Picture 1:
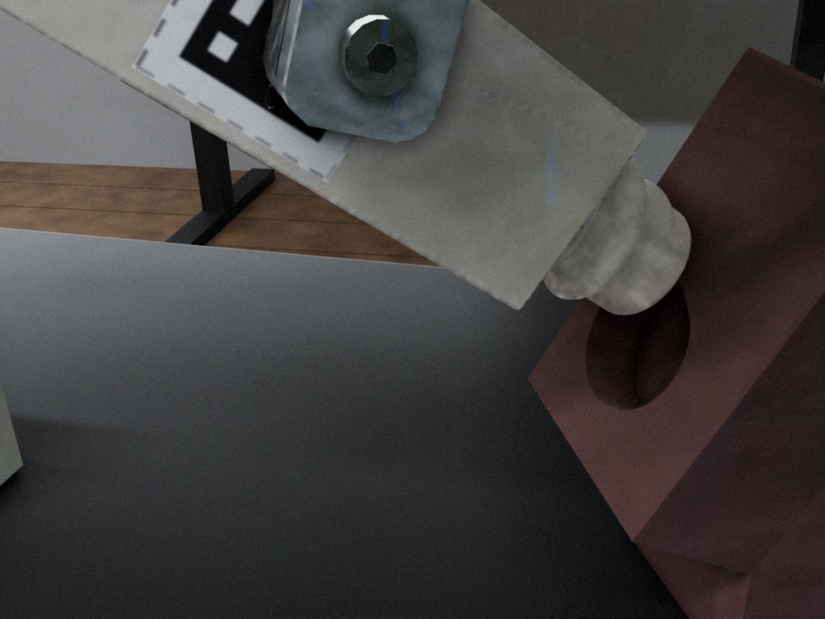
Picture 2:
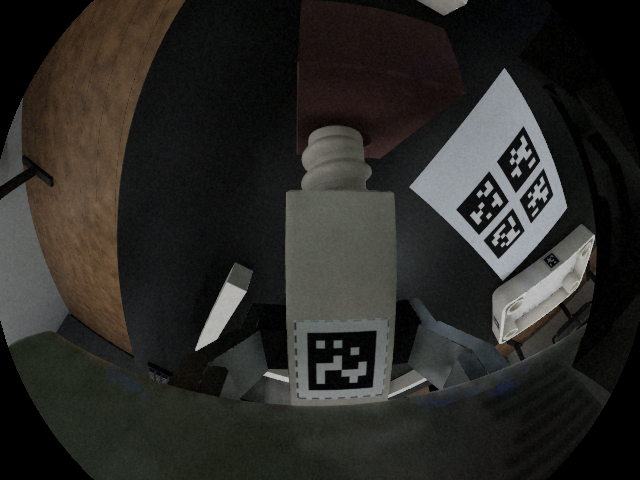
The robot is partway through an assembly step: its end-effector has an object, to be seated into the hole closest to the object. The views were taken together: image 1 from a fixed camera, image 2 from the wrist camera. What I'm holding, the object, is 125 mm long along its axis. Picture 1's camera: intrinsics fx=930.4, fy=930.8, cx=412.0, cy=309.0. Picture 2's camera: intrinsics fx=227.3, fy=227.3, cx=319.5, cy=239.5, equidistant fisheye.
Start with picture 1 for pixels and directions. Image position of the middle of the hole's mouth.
(637, 336)
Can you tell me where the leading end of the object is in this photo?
(643, 262)
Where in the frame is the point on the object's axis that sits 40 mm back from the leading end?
(468, 144)
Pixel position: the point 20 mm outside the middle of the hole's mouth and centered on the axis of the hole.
(547, 299)
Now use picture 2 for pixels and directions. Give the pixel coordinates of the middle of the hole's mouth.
(342, 140)
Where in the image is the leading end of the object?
(335, 138)
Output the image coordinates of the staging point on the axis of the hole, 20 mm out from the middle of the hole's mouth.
(343, 184)
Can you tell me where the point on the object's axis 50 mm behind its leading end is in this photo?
(338, 274)
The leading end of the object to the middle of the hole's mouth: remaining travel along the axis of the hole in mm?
4 mm
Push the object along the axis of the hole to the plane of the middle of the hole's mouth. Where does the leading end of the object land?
(335, 129)
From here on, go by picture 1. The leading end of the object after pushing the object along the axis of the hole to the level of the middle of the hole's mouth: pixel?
(659, 270)
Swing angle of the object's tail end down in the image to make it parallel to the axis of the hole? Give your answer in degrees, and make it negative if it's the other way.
7
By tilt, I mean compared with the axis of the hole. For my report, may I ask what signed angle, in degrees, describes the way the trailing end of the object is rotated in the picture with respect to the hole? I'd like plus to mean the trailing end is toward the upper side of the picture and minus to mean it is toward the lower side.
+7°
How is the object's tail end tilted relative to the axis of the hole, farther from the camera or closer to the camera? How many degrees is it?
closer, 1°
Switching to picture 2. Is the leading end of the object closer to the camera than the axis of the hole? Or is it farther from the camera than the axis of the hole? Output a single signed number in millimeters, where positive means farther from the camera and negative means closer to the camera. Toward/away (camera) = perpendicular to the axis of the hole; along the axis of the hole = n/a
-12
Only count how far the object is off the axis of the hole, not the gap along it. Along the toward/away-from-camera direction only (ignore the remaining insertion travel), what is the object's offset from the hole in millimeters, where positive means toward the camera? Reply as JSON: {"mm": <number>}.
{"mm": 12}
